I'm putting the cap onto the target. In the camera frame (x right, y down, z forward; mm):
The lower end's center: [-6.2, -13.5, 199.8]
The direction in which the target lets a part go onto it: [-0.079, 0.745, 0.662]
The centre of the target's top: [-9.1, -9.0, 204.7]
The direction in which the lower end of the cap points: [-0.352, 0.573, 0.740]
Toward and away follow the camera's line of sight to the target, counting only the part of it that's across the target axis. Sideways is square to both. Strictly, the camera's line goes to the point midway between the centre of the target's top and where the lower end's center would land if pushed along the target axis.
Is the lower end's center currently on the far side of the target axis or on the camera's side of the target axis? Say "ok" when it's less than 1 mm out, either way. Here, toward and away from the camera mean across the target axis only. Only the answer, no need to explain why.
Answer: ok
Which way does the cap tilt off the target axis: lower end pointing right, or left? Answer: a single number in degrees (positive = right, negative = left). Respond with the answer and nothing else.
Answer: -16.3
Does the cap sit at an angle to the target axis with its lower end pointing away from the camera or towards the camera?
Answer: away
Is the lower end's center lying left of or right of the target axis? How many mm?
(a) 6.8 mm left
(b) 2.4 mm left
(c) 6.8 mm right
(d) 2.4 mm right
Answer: d
